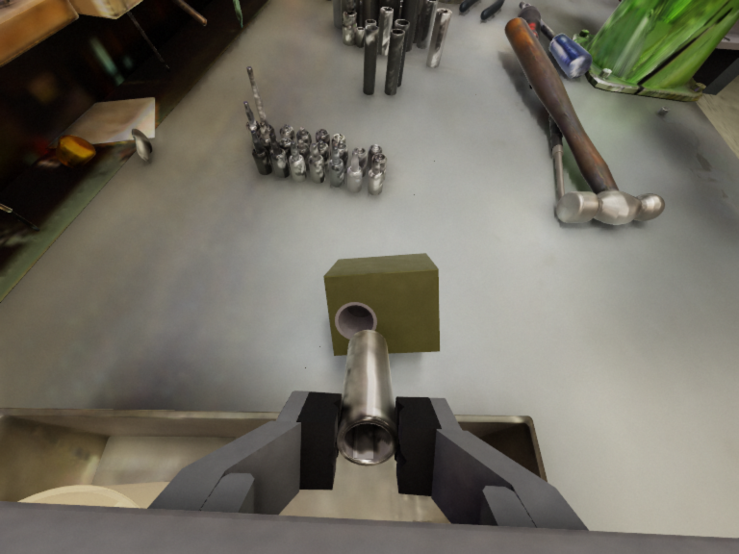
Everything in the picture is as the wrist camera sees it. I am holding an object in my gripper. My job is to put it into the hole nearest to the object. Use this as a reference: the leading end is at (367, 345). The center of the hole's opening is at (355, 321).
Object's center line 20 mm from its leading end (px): (367, 374)
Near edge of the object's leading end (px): (371, 328)
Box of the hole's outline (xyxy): [338, 305, 373, 337]
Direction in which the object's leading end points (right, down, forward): [0.00, -0.29, 0.96]
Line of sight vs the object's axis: 31°
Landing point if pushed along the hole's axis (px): (371, 321)
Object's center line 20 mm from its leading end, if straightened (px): (364, 372)
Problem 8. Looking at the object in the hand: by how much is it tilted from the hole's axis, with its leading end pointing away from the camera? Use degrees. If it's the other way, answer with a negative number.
-1
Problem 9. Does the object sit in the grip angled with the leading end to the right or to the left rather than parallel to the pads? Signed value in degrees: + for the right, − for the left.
-1
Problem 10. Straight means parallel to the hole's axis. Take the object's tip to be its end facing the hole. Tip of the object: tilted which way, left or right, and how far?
4° to the left
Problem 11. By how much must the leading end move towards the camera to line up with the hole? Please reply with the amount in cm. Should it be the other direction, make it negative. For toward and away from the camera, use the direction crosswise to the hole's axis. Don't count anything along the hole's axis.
-0.2
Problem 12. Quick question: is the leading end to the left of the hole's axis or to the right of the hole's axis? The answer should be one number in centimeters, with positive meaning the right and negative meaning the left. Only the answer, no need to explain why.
0.8
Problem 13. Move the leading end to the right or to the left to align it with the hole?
Left
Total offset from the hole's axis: 0.8 cm
